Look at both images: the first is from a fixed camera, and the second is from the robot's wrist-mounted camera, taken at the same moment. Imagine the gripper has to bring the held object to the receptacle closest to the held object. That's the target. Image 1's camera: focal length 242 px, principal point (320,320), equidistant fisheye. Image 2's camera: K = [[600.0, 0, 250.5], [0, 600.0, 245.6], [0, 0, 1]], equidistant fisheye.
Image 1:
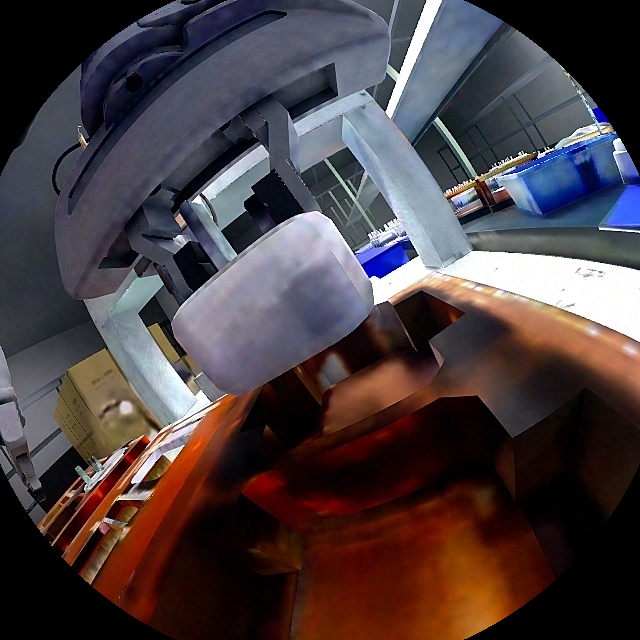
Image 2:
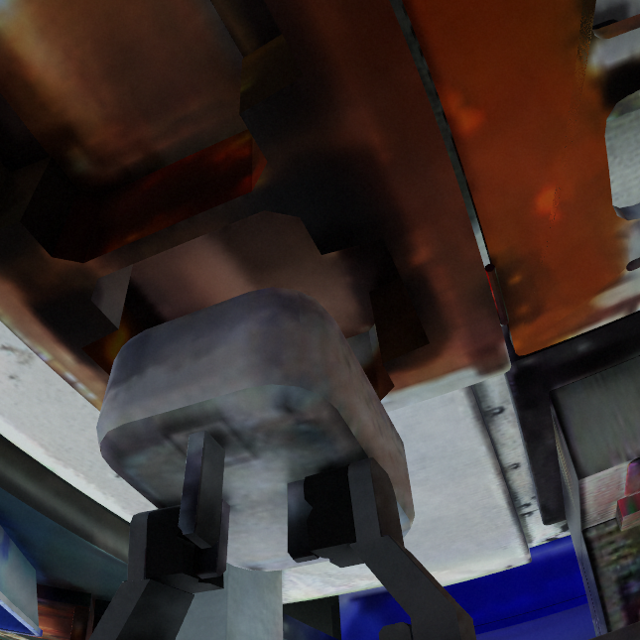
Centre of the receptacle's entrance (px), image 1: (340,357)
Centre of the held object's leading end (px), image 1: (305,321)
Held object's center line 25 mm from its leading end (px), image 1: (267,268)
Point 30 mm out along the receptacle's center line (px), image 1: (298,294)
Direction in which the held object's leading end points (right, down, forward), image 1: [0.56, 0.79, 0.27]
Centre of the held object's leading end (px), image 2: (270,405)
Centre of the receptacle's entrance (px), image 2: (255,349)
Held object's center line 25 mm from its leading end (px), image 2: (269,485)
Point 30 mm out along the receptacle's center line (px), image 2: (254,438)
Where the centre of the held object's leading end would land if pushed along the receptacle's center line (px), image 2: (269,348)
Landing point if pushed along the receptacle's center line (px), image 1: (332,360)
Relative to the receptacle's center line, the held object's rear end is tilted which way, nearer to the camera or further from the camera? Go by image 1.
Nearer
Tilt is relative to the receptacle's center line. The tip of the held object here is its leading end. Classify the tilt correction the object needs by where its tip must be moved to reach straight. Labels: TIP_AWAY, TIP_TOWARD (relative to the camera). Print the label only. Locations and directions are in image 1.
TIP_TOWARD
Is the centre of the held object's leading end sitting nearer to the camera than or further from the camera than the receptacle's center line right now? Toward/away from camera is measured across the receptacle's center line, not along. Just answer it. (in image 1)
Further
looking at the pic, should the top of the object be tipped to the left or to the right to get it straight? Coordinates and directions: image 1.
right
